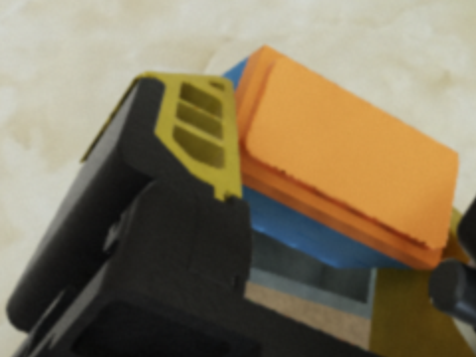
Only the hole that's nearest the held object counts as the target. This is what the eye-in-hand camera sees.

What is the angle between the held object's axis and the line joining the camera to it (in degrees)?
27 deg
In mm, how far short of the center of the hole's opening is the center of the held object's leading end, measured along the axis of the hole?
1.4 mm
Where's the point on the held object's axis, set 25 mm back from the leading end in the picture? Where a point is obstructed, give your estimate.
[306, 168]
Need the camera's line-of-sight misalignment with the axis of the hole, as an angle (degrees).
28 deg
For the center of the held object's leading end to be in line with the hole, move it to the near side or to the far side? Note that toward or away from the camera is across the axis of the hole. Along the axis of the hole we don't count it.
far side
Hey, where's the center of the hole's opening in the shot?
[288, 214]
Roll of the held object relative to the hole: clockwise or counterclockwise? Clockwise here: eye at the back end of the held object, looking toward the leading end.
clockwise
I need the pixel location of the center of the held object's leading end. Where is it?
[268, 178]
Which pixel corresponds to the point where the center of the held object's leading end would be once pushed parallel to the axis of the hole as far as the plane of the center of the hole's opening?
[266, 179]
